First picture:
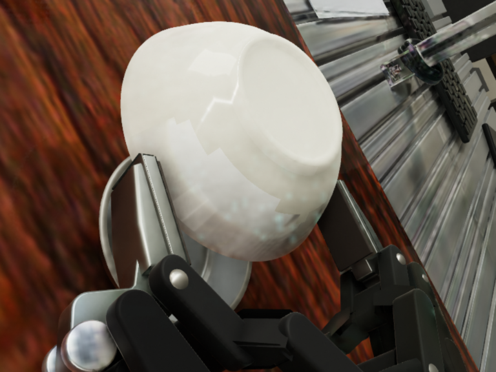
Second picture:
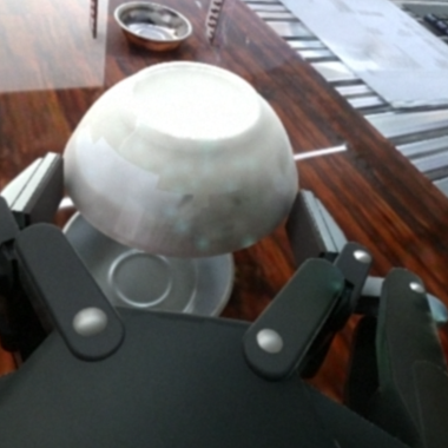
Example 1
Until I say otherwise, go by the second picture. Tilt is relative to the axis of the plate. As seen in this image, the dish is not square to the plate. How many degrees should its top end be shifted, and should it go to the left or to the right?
5.4 degrees, to the right
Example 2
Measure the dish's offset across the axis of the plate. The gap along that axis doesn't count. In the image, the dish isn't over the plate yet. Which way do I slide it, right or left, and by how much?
Left, 4.1 mm
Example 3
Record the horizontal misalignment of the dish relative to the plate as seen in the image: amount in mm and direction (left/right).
4.1 mm right
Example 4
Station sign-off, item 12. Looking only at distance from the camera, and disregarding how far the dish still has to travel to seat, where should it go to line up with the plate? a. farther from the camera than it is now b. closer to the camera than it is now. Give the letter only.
b
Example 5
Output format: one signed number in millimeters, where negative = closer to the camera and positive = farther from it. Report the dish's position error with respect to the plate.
32.0
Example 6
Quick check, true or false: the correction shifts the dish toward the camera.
True
